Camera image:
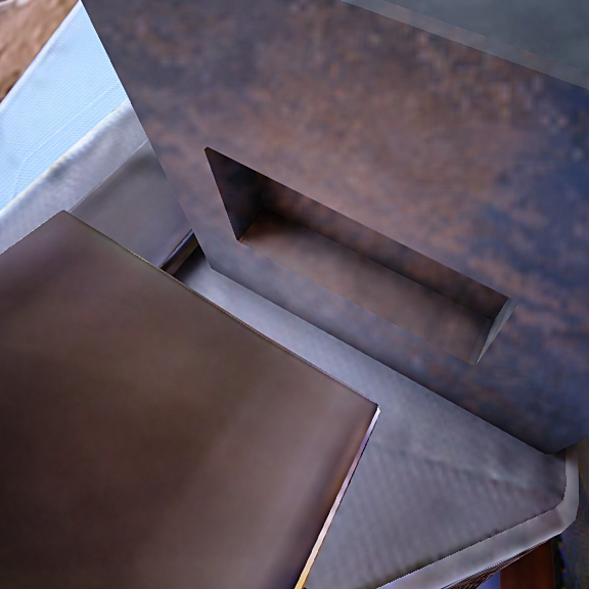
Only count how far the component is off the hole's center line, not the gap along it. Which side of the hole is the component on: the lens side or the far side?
the lens side
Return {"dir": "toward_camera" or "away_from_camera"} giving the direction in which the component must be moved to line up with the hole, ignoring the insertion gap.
{"dir": "away_from_camera"}
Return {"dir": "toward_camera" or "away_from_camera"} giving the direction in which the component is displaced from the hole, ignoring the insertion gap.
{"dir": "toward_camera"}
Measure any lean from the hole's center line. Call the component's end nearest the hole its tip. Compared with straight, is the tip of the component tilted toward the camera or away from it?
The tip is tilted 11° away from the camera.
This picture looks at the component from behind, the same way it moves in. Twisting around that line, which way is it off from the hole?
Clockwise.
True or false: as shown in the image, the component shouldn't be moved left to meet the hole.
True
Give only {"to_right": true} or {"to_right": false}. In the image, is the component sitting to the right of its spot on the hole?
{"to_right": false}
